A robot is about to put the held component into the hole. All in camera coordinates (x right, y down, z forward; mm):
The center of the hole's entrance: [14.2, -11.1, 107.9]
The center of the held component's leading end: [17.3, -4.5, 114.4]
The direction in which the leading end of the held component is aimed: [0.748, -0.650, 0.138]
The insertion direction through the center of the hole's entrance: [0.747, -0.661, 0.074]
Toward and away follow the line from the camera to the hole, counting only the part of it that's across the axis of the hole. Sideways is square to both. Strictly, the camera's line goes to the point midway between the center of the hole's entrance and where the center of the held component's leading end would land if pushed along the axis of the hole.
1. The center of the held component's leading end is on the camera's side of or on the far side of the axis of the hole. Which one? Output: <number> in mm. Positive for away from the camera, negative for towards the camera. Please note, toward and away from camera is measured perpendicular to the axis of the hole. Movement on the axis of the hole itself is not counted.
6.9
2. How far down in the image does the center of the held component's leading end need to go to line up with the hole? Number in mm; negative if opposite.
-6.6
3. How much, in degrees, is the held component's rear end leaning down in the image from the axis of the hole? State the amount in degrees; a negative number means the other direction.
-0.3
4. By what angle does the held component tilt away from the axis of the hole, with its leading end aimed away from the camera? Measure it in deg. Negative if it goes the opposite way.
3.7
